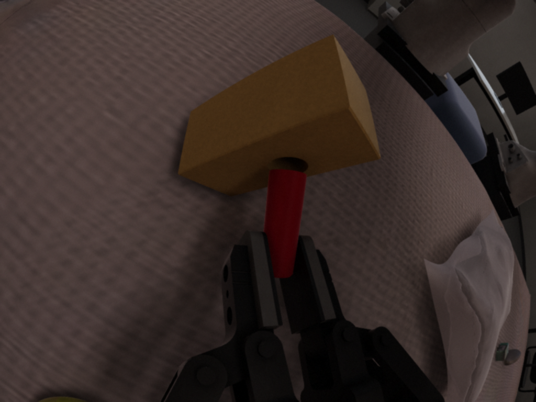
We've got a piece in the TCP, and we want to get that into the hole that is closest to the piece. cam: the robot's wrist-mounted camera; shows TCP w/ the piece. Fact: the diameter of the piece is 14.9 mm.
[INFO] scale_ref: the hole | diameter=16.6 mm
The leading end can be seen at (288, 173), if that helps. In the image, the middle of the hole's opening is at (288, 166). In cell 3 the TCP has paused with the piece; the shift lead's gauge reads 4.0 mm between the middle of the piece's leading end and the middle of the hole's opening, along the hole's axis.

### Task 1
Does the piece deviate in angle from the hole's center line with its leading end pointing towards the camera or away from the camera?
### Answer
towards

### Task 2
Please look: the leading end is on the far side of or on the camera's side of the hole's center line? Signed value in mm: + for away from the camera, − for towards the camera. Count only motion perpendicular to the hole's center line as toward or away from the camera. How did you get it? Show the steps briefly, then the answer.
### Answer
Leading end at (288, 173), hole at (288, 166)
Gap along the axis ≈ 4.0 mm
Pushed straight in, it lands at (288, 164)
Its miss has a component of 2.6 px towards the camera
Scale that way ≈ 1.11 px/mm
Offset = 2.6 / 1.11 = 2.3 mm
Final answer: -2.3
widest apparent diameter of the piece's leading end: 38 px
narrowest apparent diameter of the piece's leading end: 6 px
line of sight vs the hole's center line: 63°
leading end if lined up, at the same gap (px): (288, 175)
